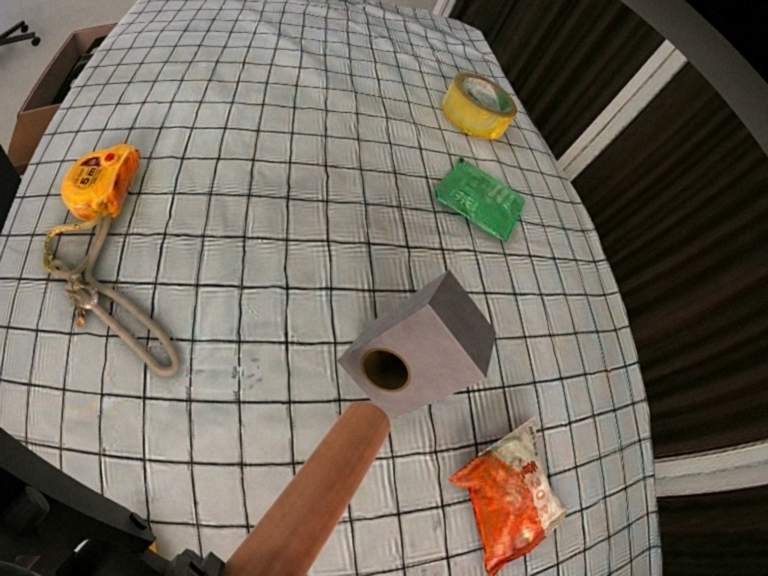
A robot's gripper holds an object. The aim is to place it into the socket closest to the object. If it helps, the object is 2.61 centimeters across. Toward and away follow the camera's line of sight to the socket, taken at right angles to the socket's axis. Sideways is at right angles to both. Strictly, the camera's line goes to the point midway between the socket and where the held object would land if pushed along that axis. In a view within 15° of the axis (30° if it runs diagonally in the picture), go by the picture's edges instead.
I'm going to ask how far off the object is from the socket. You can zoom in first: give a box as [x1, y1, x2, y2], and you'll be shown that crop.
[220, 256, 540, 576]
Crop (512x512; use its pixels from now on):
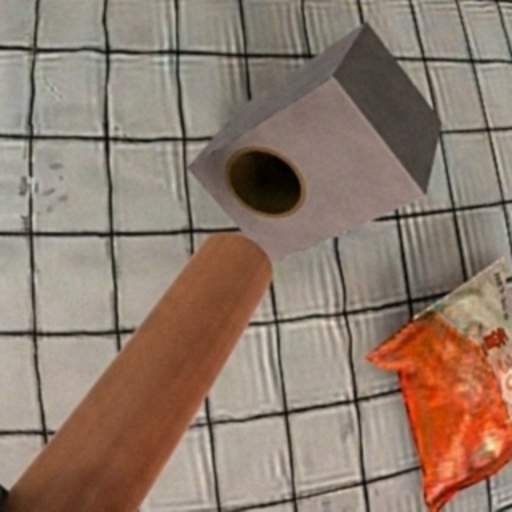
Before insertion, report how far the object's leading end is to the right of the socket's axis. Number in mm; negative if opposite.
6.5
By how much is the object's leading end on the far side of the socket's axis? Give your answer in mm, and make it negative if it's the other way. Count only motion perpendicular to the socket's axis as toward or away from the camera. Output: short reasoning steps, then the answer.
Leading end at (236, 262), socket at (264, 183)
Gap along the axis ≈ 30.9 mm
Pushed straight in, it lands at (270, 207)
Its miss has a component of 17.6 px further from the camera
Scale that way ≈ 2.02 px/mm
Offset = 17.6 / 2.02 = 8.7 mm
Final answer: 8.7
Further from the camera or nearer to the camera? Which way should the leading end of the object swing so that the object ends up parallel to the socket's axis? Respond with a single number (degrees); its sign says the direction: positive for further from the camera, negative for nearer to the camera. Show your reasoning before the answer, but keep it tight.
Leading end at (236, 262)
50 mm back along its center line: (165, 370)
If it were straight, that would be at (164, 375)
The difference has a component of 4.1 px nearer to the camera
At about 1.65 px/mm, that's 4.1 / 1.65 = 2.5 mm
Its rear end leans asin(2.5 / 50) = 3° that way, so its leading end points further from the camera
Final answer: -3
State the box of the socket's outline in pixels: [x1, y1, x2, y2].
[229, 150, 301, 214]
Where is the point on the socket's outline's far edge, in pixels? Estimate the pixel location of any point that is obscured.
(250, 207)
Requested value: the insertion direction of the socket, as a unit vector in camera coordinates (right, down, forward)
[0.36, -0.38, 0.85]
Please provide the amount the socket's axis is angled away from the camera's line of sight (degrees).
42°
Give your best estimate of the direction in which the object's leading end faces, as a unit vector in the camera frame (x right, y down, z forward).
[0.35, -0.33, 0.87]
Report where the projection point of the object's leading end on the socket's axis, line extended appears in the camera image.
(229, 236)
